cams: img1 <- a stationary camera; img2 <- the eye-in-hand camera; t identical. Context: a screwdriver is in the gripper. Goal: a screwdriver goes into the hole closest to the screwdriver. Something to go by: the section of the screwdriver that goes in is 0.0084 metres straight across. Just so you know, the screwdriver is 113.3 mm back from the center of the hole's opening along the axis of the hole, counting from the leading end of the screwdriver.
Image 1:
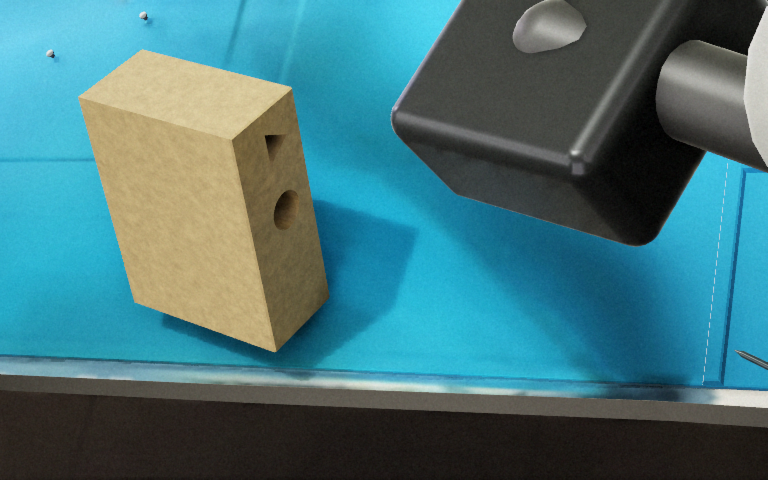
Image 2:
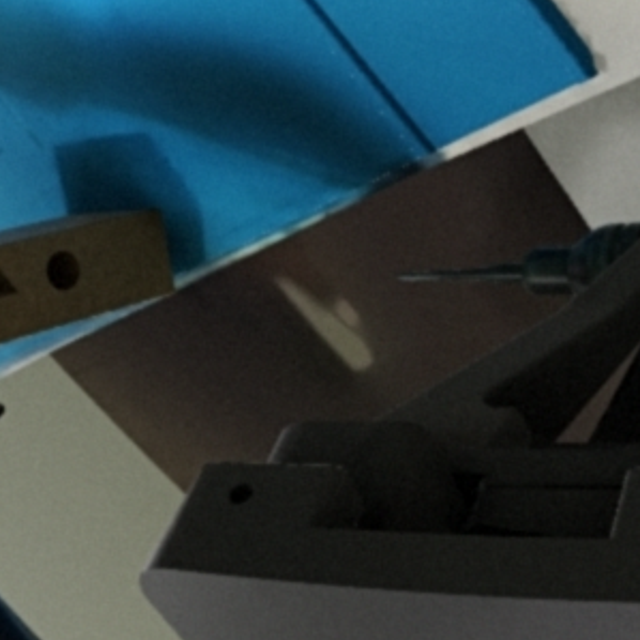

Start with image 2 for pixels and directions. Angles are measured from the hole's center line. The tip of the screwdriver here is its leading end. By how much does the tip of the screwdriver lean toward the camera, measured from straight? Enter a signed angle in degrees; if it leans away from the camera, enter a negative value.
10.9°
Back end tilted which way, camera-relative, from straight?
Away from the camera.
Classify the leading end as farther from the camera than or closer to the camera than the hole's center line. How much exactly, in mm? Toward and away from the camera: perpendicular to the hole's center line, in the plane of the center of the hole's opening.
Closer, 0.3 mm
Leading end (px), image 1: [734, 349]
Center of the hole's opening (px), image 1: [286, 210]
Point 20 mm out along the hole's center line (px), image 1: [356, 231]
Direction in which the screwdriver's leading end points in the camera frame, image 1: [-0.82, -0.41, 0.40]
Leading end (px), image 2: [394, 276]
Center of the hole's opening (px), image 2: [63, 270]
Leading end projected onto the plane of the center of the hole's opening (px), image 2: [62, 279]
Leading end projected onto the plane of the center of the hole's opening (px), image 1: [280, 212]
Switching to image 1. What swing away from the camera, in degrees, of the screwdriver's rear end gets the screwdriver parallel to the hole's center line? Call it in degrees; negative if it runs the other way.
-6.1
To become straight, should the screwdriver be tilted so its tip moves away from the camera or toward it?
It should be tilted so its tip moves away from the camera.
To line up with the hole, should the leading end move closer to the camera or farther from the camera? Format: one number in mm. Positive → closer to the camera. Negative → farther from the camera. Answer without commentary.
-2.1
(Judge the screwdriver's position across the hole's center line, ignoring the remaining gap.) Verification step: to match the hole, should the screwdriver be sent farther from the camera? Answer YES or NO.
YES
